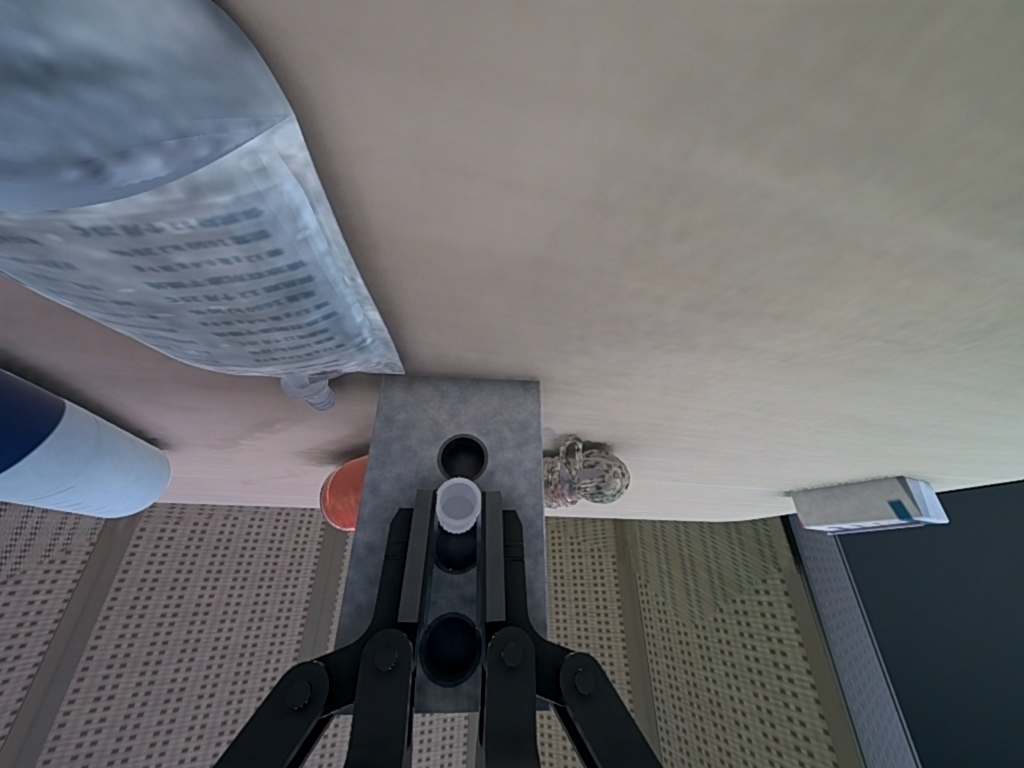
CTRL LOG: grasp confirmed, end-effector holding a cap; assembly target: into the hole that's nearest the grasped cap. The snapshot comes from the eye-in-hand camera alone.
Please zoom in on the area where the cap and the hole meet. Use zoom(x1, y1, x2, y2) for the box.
zoom(370, 430, 550, 610)
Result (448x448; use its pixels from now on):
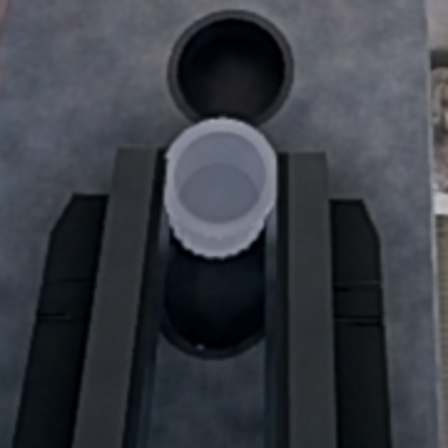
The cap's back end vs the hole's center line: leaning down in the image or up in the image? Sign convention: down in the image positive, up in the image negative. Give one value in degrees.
-6
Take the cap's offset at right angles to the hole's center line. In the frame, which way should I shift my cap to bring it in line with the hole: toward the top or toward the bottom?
bottom
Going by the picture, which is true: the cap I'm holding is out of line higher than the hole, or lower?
higher
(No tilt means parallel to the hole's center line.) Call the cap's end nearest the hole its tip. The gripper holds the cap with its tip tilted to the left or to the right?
The tip is tilted to the left.
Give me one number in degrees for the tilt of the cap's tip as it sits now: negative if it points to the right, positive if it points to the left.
+3°
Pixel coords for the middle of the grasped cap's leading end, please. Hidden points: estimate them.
(218, 207)
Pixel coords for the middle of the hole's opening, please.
(217, 282)
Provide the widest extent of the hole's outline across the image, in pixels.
133 px
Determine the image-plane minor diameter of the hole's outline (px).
120 px
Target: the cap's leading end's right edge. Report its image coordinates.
(267, 208)
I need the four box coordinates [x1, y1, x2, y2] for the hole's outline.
[156, 218, 278, 349]
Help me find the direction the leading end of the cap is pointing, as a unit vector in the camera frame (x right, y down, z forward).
[-0.14, 0.53, 0.84]
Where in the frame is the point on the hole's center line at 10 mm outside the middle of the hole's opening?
(213, 277)
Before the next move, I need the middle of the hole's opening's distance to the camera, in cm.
15.1 cm
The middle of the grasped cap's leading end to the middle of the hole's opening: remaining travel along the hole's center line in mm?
Hard to tell when looking along the axis: about 3 to 19 mm. A side view would settle it.
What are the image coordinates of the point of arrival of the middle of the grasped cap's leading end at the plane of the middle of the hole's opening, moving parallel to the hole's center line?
(221, 216)
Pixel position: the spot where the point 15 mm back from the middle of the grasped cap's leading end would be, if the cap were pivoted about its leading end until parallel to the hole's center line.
(212, 191)
